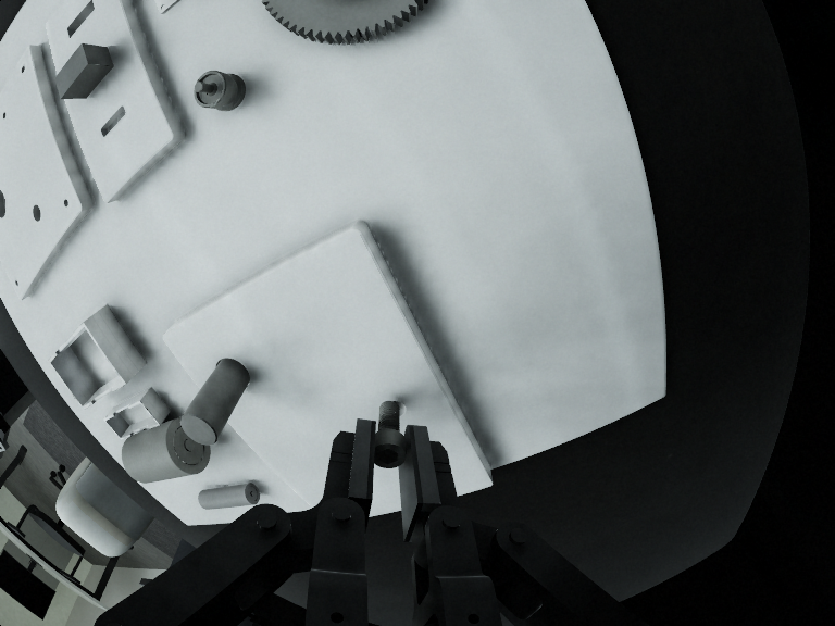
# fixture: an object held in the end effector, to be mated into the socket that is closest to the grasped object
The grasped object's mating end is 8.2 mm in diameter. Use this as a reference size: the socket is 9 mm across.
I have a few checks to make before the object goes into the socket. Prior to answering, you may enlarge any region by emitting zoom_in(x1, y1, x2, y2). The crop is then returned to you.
zoom_in(330, 340, 440, 450)
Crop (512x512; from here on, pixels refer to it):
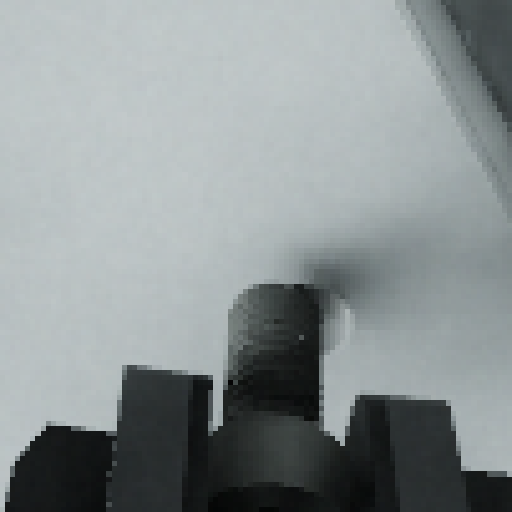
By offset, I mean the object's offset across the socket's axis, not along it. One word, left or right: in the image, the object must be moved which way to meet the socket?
right
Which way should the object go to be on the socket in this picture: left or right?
right
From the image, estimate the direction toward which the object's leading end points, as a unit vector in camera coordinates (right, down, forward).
[-0.05, -0.38, 0.92]
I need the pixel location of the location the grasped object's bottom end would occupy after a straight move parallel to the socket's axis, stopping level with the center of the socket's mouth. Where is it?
(277, 282)
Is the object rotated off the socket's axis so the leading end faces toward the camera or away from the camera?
away
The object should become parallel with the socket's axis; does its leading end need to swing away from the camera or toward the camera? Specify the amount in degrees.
4° toward
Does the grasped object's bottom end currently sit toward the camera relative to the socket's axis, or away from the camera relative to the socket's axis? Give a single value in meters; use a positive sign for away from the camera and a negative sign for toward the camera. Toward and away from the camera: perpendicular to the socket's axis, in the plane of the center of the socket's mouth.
-0.005
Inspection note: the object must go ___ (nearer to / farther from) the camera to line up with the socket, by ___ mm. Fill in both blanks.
Farther from, 5 mm
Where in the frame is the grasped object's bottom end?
(275, 316)
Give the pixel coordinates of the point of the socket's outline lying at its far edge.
(298, 358)
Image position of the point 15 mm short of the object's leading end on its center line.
(272, 428)
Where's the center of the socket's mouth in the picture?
(301, 323)
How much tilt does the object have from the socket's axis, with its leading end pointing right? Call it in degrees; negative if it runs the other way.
-1
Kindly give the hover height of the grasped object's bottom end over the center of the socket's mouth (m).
0.005
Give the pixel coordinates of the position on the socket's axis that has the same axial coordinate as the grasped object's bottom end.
(299, 357)
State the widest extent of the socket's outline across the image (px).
98
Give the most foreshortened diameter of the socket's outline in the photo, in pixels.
72
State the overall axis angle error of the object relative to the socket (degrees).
4
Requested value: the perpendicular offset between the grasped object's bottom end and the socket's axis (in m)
0.005
